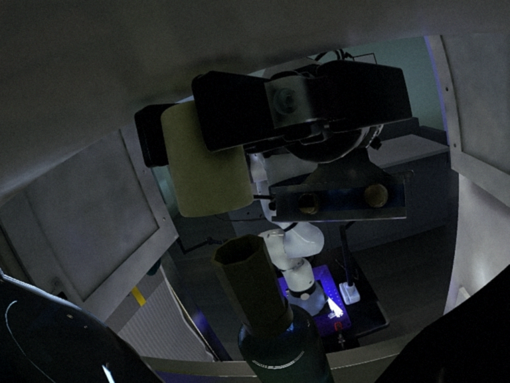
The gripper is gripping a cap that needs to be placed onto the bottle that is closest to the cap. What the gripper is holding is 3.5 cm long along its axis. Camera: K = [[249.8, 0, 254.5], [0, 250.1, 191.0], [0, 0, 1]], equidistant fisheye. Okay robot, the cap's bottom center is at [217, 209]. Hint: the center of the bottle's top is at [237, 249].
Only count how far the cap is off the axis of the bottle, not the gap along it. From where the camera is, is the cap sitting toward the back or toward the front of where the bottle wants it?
back
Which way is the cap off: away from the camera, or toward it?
away
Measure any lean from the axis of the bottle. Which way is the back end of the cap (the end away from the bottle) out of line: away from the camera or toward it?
Away from the camera
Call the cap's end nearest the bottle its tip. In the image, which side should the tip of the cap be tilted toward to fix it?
Right
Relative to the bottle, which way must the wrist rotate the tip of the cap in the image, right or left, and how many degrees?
Right, 10 degrees
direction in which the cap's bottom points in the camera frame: [0.17, 0.98, 0.10]
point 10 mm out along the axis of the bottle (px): [227, 224]
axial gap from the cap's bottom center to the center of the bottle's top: 16 mm
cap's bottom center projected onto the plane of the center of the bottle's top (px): [233, 248]
